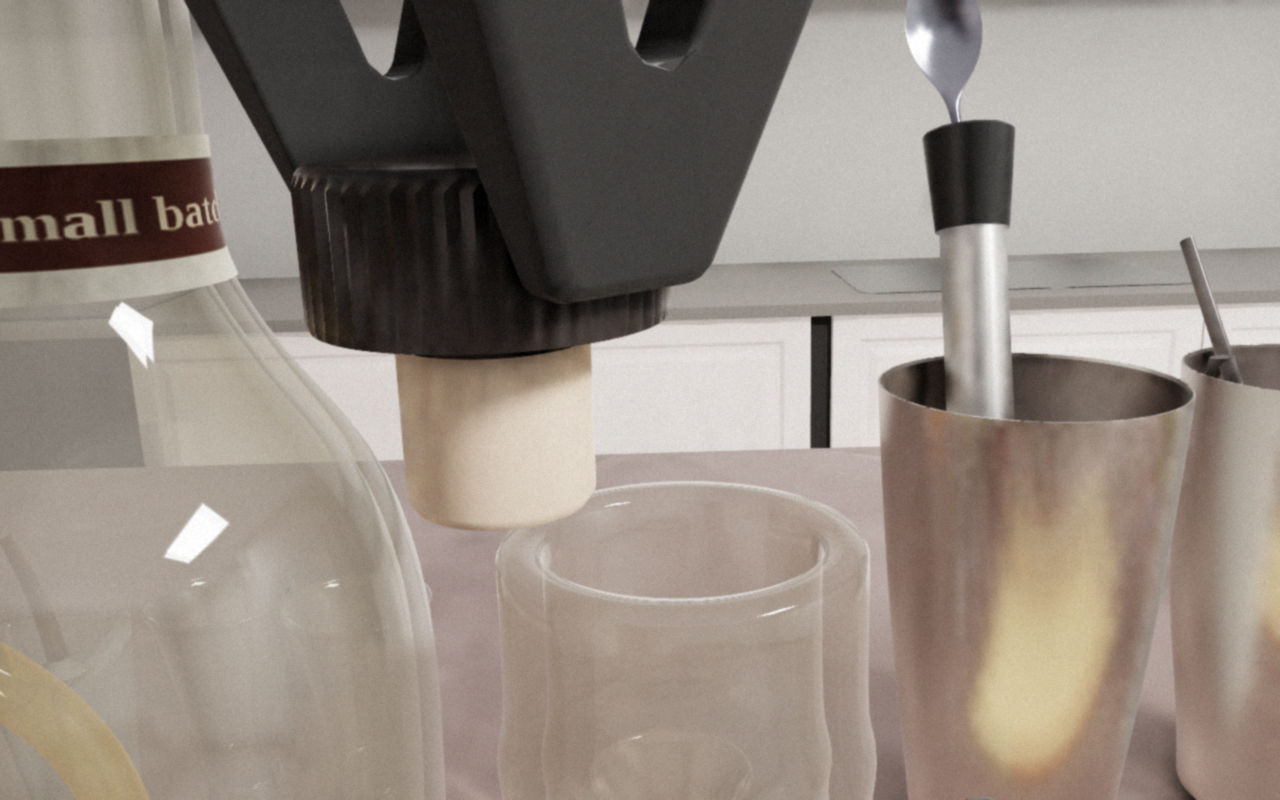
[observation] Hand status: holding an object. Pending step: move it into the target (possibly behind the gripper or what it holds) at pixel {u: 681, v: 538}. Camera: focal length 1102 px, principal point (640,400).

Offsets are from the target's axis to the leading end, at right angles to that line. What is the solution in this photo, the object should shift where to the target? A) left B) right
B
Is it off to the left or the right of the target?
left
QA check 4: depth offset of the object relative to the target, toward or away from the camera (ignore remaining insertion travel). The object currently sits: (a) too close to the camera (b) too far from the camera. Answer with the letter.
b
